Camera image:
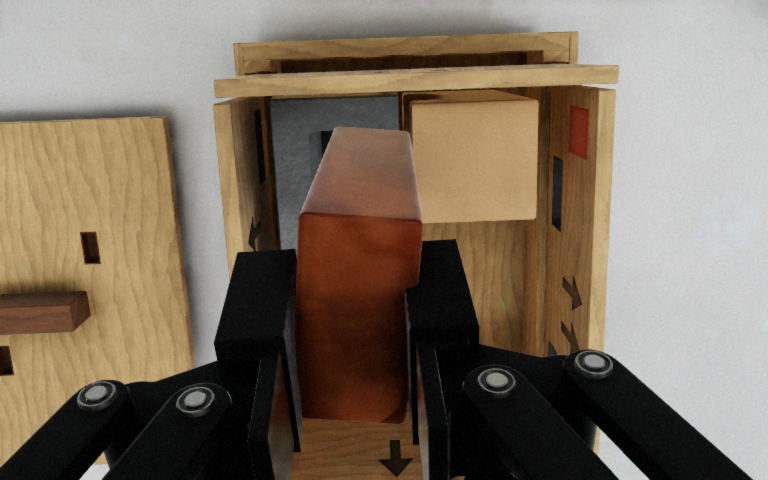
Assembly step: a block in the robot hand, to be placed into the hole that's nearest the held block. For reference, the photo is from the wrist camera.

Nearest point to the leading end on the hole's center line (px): (340, 214)
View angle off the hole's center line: 10.9°
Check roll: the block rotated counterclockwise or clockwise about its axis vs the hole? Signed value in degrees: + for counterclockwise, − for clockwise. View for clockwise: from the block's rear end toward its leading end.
-5.9
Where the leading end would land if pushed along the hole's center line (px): (368, 177)
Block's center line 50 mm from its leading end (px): (357, 297)
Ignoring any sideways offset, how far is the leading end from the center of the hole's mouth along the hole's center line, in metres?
Hard to tell when looking along the axis: roughly 0.0190 to 0.0370 m. A side view would help.
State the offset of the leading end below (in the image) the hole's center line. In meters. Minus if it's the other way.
-0.0036
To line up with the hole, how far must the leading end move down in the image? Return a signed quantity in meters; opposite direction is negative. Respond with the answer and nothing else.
+0.0036
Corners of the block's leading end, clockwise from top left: (334, 125), (410, 130), (399, 264), (328, 259)
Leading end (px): (367, 197)
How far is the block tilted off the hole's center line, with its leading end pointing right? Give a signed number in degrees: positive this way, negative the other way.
+1.1
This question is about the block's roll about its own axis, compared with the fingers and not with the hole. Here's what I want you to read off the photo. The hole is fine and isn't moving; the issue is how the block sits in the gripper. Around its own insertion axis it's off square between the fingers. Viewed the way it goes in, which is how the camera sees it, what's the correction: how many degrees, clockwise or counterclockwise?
6.9 degrees counterclockwise
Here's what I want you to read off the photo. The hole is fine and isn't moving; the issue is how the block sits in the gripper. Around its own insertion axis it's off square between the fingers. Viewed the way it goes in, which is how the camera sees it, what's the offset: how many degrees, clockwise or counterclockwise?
6.9 degrees clockwise
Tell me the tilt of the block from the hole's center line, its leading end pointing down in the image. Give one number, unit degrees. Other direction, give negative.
-4.9
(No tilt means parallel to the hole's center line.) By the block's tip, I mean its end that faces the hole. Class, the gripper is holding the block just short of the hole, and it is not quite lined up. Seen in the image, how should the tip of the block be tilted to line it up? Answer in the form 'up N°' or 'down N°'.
down 4.9°
